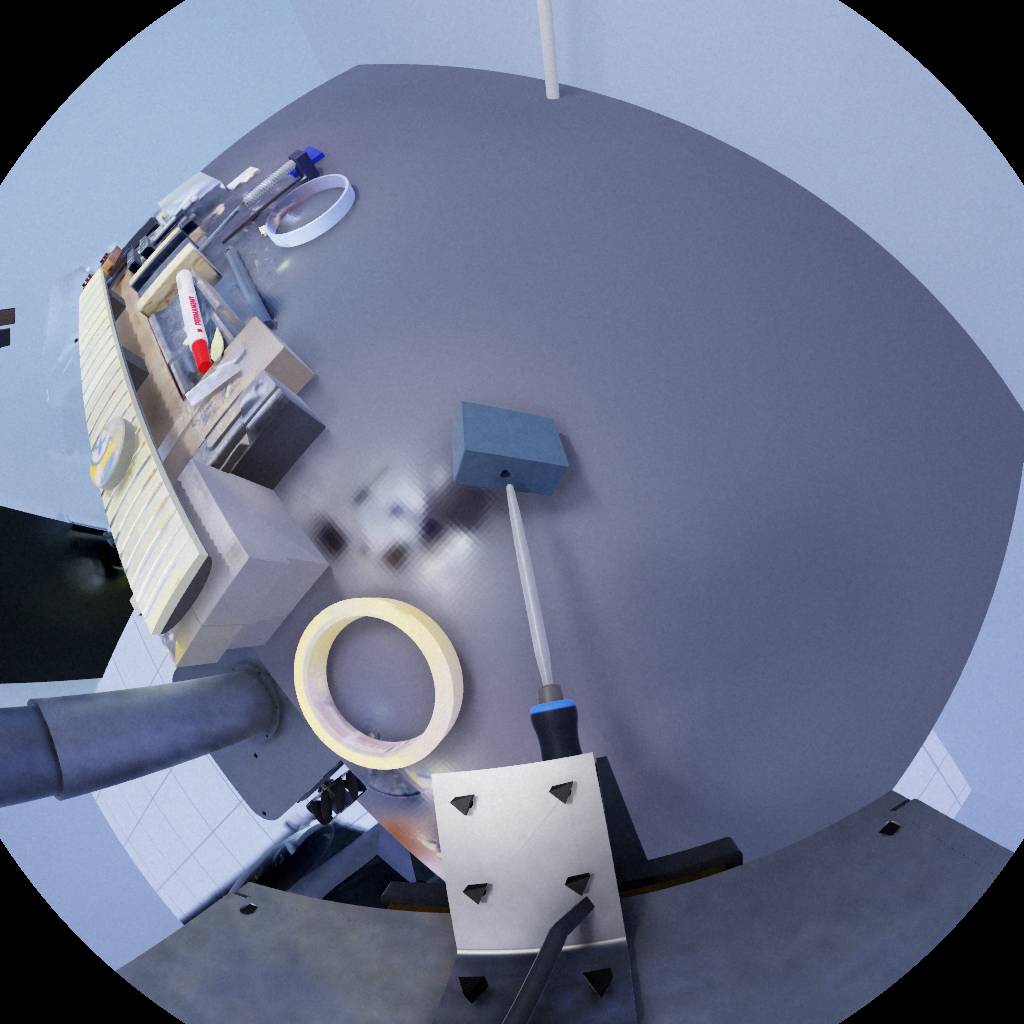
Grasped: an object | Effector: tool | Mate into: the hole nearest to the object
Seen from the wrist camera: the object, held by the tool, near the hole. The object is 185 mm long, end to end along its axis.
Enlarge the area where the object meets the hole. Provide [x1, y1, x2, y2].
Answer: [450, 450, 560, 560]
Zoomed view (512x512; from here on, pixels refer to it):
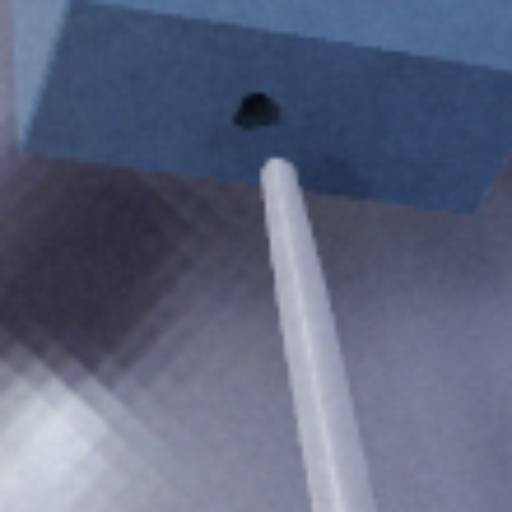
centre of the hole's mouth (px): [261, 112]
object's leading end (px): [275, 167]
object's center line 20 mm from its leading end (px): [308, 338]
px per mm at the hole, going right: 9.5
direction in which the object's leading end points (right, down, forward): [-0.17, -0.86, 0.48]
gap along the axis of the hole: 0.9 cm
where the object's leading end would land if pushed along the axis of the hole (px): [265, 108]
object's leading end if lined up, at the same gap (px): [271, 172]

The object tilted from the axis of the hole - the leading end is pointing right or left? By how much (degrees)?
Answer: 1° left

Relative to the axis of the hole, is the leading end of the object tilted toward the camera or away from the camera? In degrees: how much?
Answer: 11° toward

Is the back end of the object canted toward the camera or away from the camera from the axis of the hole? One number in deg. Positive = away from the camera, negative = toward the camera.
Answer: 11
